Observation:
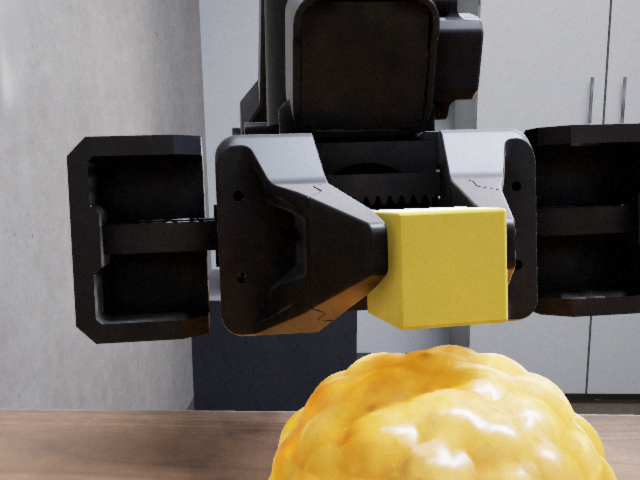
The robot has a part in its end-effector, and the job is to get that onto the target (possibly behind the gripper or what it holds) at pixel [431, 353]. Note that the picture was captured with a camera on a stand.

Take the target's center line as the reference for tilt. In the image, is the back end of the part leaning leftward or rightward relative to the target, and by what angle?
Leftward, 3°
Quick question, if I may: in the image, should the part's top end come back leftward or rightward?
It should come back 3° rightward.
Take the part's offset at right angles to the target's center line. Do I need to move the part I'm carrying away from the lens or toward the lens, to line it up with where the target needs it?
I need to move it away from the lens.
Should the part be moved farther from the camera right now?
Yes
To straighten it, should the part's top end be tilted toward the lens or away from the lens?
Toward the lens, 7 degrees.
